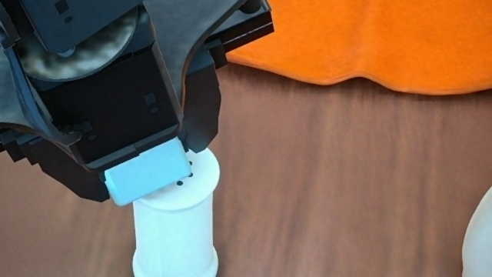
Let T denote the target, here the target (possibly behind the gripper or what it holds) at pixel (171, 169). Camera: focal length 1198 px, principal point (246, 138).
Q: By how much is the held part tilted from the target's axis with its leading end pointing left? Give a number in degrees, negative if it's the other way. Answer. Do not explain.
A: -13
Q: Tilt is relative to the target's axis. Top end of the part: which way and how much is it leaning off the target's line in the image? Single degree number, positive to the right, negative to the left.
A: -13°
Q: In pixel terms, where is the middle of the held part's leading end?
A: (144, 165)
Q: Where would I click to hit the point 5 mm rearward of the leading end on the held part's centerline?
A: (139, 155)
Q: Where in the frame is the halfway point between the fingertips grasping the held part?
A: (136, 147)
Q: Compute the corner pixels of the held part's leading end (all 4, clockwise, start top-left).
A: (95, 154), (168, 121), (195, 176), (118, 210)
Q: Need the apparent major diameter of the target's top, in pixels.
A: 97 px
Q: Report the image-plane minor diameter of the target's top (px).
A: 72 px
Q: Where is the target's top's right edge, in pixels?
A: (219, 167)
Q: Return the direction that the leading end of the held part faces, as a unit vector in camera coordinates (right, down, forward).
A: [0.21, 0.62, 0.76]
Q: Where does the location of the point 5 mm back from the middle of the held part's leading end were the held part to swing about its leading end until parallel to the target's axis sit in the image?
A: (143, 154)
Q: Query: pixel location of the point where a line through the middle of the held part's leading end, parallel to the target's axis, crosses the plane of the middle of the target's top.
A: (144, 171)
